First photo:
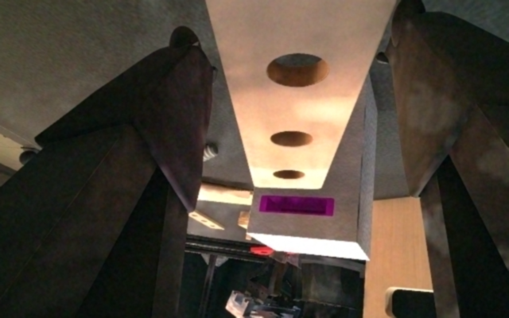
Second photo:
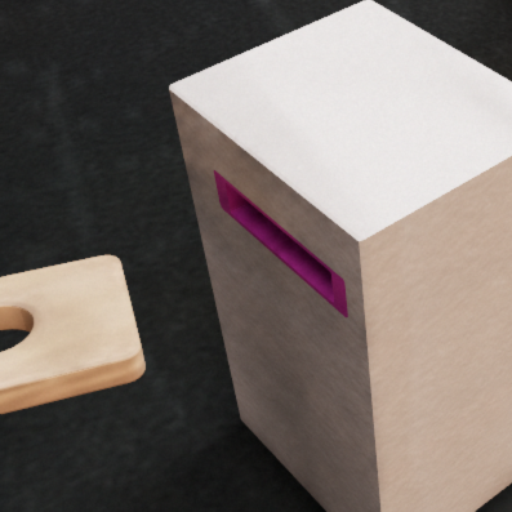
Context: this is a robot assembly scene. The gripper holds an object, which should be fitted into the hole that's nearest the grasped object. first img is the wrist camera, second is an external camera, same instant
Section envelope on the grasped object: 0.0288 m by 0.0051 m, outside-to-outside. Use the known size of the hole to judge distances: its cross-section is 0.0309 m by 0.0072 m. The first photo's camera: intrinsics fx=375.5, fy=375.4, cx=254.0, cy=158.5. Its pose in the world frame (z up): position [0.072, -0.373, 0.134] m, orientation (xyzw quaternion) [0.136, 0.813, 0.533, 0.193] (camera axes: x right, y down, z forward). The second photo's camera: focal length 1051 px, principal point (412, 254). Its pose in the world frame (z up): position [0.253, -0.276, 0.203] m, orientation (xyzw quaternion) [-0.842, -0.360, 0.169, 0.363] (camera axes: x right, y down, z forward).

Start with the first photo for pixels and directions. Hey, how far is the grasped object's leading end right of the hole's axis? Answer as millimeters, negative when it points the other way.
4

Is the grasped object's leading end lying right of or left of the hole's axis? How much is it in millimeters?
4 mm right

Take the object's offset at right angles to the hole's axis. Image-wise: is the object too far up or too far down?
Too far up

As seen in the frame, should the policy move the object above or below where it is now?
Below

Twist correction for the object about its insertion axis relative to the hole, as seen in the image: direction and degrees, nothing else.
clockwise 6°

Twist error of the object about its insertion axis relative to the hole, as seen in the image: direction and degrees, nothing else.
counterclockwise 6°

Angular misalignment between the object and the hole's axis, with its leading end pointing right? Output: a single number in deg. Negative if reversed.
-19

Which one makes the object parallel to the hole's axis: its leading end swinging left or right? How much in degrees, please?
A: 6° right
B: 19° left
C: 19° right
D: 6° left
C

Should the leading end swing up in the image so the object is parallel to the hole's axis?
No

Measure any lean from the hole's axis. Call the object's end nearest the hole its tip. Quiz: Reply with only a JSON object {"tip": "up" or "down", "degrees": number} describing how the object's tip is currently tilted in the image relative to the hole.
{"tip": "up", "degrees": 7}

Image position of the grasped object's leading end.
(287, 182)

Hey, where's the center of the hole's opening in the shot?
(295, 205)

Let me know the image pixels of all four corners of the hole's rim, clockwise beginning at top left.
(267, 196), (327, 199), (325, 214), (265, 210)

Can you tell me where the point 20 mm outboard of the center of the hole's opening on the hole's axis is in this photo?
(282, 192)

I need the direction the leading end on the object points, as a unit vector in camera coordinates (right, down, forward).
[0.07, 0.32, 0.95]

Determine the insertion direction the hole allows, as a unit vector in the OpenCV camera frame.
[0.38, 0.40, 0.84]

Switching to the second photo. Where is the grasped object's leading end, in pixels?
(133, 311)

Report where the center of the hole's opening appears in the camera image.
(277, 240)

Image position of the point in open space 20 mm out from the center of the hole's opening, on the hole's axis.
(175, 296)

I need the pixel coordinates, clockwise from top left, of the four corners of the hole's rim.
(224, 181), (331, 272), (334, 304), (230, 213)

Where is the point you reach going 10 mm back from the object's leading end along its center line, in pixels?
(69, 325)

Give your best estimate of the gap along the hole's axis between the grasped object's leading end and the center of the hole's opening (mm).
26

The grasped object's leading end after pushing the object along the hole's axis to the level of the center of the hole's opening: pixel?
(265, 239)

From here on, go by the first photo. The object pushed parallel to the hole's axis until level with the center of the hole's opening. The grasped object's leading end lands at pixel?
(303, 200)

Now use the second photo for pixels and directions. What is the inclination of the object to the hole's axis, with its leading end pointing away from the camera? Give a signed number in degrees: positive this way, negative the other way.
-12
